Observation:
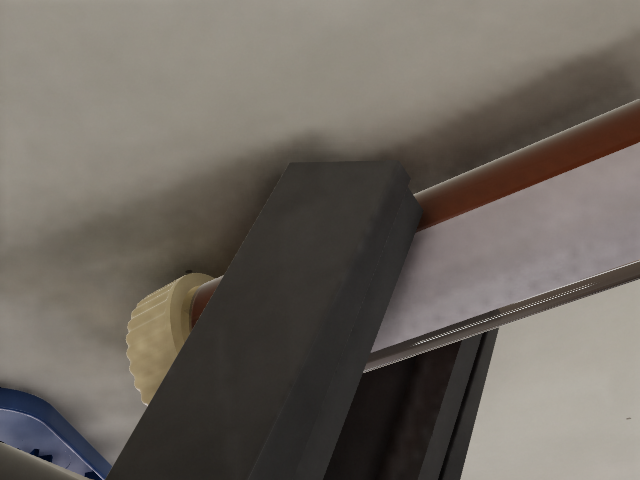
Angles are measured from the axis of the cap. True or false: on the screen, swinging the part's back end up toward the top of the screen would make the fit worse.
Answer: False
